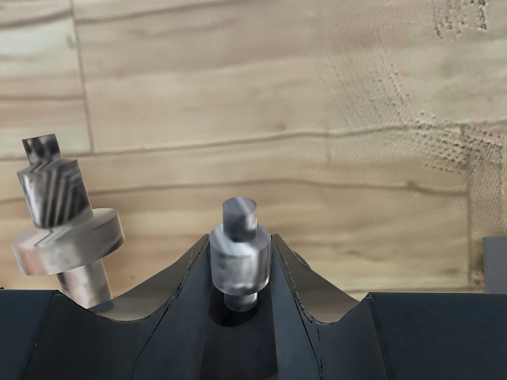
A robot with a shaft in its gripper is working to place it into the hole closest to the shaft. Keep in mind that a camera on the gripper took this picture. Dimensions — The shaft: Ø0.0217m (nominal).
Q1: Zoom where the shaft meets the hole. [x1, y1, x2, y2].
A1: [100, 160, 320, 380]
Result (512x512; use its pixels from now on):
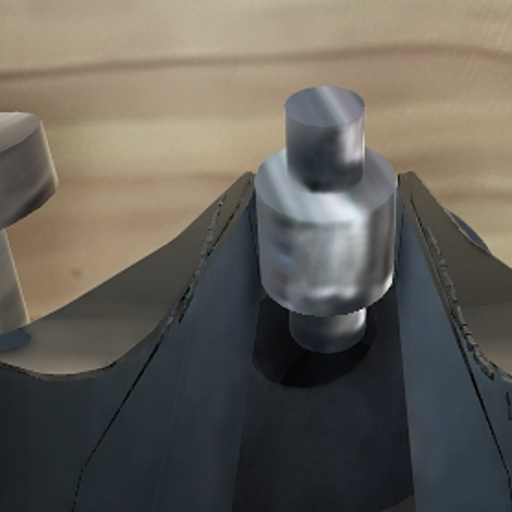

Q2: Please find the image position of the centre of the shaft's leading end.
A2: [327, 325]

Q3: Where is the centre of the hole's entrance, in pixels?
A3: [311, 327]

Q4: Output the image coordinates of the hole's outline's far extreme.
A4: [294, 277]

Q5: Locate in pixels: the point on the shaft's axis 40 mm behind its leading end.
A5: [324, 123]

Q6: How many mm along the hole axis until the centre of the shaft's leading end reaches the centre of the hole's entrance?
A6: 4.5 mm

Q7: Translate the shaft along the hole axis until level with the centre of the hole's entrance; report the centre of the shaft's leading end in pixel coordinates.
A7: [333, 340]

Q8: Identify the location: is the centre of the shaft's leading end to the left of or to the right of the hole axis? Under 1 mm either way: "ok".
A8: right

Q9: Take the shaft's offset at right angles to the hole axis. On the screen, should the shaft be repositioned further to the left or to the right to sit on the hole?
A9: It should be repositioned further to the left.

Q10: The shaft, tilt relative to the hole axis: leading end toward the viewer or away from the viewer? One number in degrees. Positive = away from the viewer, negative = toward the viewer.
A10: -7

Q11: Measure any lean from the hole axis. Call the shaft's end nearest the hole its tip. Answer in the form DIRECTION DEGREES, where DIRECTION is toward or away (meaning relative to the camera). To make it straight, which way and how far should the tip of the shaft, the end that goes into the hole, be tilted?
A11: away 7

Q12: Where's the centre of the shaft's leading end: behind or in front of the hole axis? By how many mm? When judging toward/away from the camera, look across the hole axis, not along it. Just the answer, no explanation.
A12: in front, 4.4 mm

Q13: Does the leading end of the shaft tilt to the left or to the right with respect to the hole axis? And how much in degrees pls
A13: left, 14°

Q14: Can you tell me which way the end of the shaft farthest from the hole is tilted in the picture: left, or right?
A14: Right
